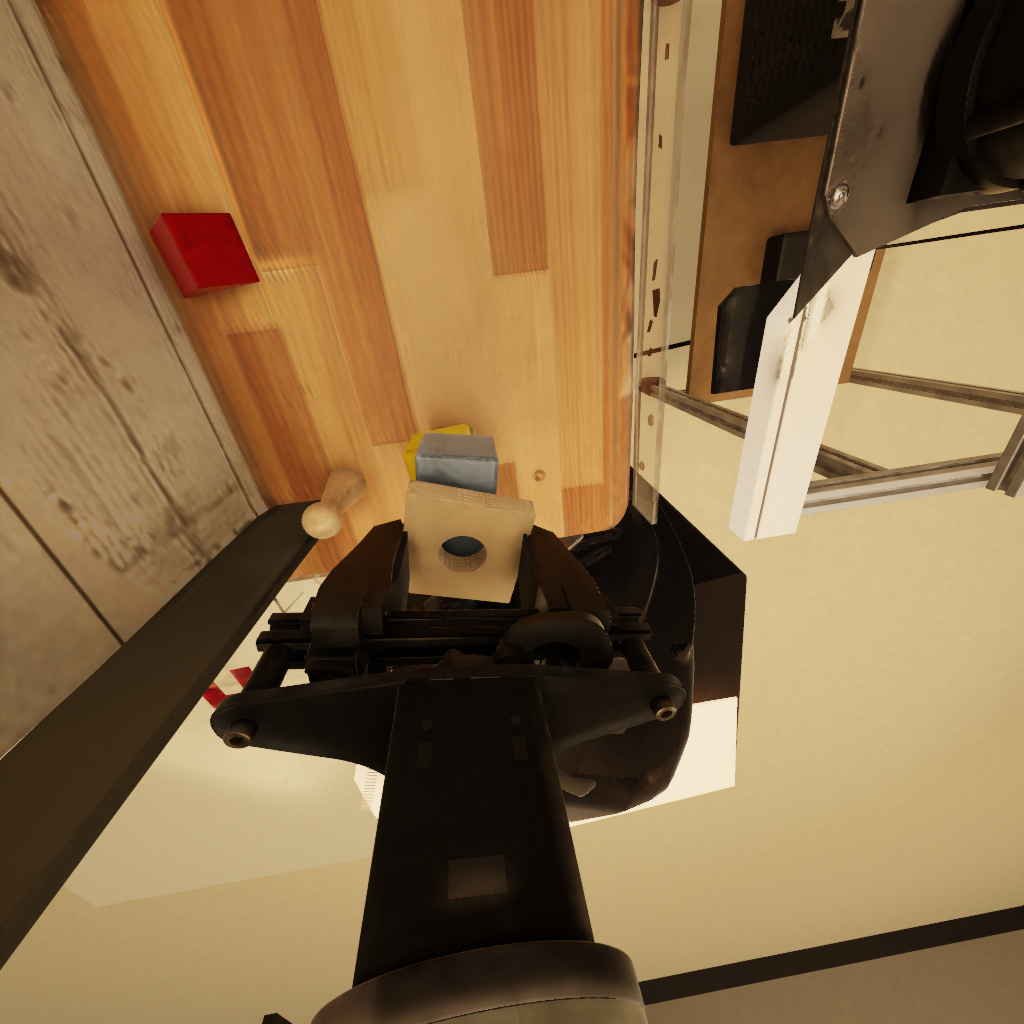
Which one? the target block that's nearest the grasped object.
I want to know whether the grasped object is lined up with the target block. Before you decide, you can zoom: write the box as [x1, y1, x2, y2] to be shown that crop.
[340, 400, 610, 670]
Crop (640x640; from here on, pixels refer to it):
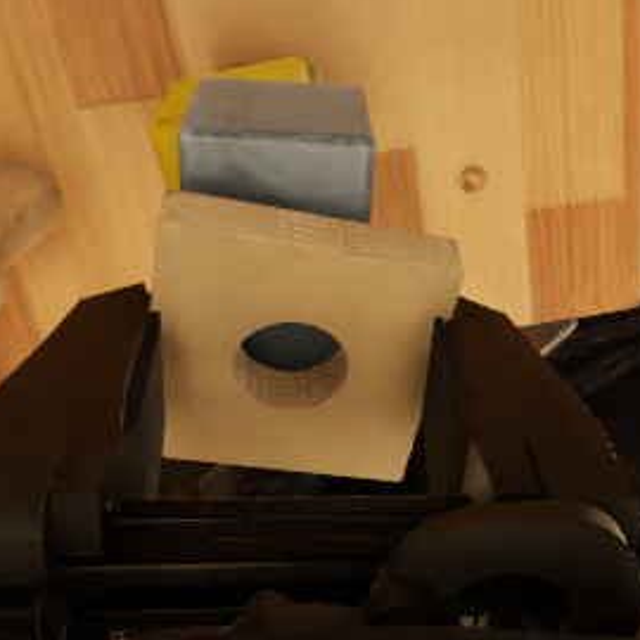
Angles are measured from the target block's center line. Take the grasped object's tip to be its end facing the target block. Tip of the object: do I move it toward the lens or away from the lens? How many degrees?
Away from the lens, 7.0°
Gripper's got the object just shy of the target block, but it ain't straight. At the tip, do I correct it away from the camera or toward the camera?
Away
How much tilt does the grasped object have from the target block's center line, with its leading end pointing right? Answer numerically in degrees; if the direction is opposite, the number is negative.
-0.3
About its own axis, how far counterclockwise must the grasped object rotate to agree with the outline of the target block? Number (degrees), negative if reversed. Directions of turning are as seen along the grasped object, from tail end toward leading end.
7.0
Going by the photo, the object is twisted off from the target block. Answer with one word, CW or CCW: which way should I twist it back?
CCW
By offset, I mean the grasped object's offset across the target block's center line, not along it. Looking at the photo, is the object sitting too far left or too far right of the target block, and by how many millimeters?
Too far right, 3.1 mm
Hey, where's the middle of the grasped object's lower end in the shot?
(293, 329)
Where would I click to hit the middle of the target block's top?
(274, 311)
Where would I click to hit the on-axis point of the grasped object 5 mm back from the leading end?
(293, 349)
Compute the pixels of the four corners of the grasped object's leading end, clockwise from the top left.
(165, 188), (459, 230), (396, 441), (144, 418)
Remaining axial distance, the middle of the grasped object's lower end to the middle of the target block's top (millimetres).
5.4 mm
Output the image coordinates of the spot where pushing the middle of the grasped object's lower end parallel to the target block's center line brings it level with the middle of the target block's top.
(294, 311)
